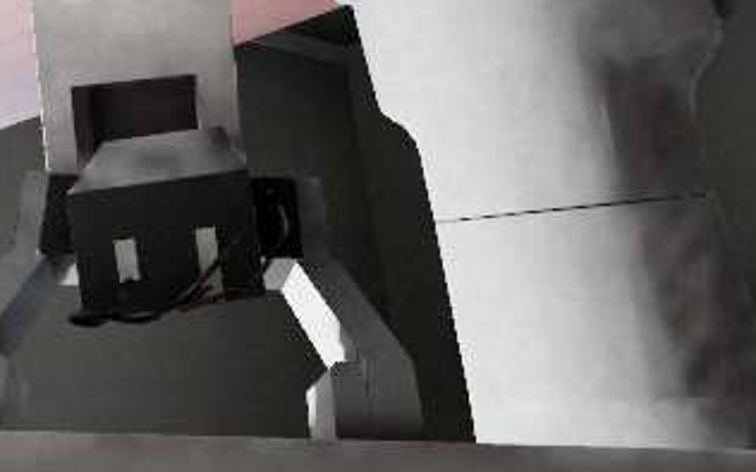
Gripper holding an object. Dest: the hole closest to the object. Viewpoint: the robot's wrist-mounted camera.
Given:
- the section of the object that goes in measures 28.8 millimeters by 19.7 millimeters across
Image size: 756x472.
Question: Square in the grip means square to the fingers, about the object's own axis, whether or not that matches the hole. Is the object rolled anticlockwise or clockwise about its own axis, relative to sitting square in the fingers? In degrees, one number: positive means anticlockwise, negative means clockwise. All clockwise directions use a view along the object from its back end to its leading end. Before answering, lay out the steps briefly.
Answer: Across its leading end, its midline runs from [108, 181] to [228, 164]
Square in the fingers, that would run from [107, 171] to [228, 174]
So it's rolled about 9° anticlockwise
Answer: 9
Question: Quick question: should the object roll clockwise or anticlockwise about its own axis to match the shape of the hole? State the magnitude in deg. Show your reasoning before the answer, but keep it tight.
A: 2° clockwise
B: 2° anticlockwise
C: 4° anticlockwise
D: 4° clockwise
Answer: Across its leading end, its midline runs from [108, 181] to [228, 164]
Matched to the hole, that would run from [108, 179] to [228, 166]
So it's rolled about 2° anticlockwise
Answer: A
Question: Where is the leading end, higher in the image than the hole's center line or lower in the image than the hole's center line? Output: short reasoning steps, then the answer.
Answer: Leading end at [168, 173], hole at [137, 126]
Gap along the axis ≈ 16.9 mm
Pushed straight in, it lands at [168, 161]
Its miss has a component of 35.6 px toward the bottom of the picture
Scale that way ≈ 3.81 px/mm
Offset = 35.6 / 3.81 = 9.3 mm
Answer: Lower
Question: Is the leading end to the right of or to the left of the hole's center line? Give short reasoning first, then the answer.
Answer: Leading end at [168, 173], hole at [137, 126]
Gap along the axis ≈ 16.9 mm
Pushed straight in, it lands at [168, 161]
Its miss has a component of 31.3 px to the right
Scale that way ≈ 3.8 px/mm
Offset = 31.3 / 3.8 = 8.2 mm
Answer: Right
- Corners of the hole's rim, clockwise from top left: [69, 86], [195, 73], [205, 165], [79, 178]
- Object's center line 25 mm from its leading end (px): [167, 197]
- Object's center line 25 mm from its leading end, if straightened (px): [167, 195]
